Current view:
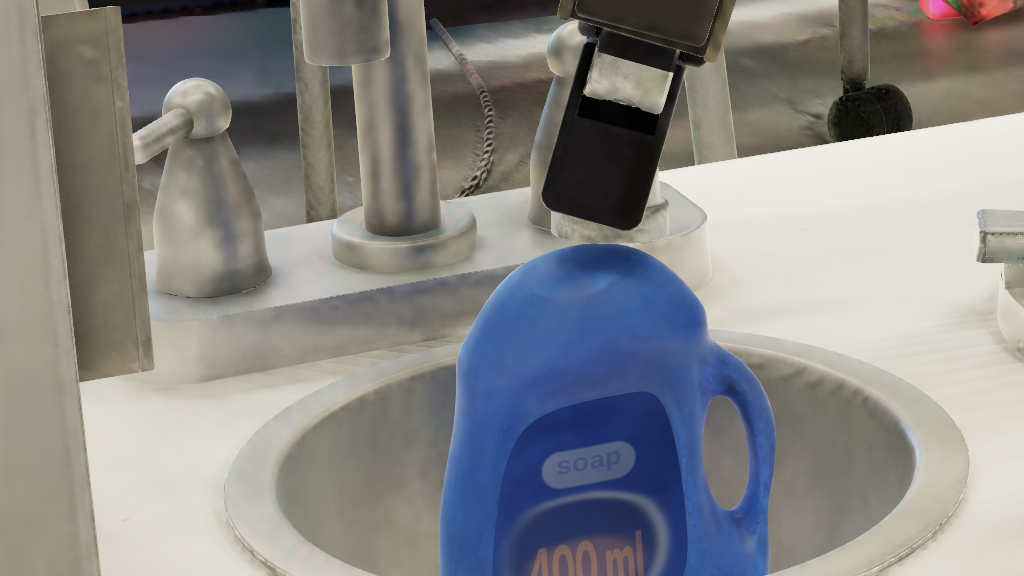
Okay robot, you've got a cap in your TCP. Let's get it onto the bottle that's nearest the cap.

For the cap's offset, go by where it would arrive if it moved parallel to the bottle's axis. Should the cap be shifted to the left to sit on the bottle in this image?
Yes
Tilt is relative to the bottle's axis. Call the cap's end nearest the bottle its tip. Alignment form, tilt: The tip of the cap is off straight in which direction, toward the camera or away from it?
The tip is off straight by 9° toward the camera.
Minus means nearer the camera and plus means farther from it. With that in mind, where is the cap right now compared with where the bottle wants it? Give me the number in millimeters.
+2.0 mm
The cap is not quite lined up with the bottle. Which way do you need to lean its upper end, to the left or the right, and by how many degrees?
To the left, 3°
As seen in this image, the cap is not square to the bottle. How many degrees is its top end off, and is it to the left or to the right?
3 degrees, to the right
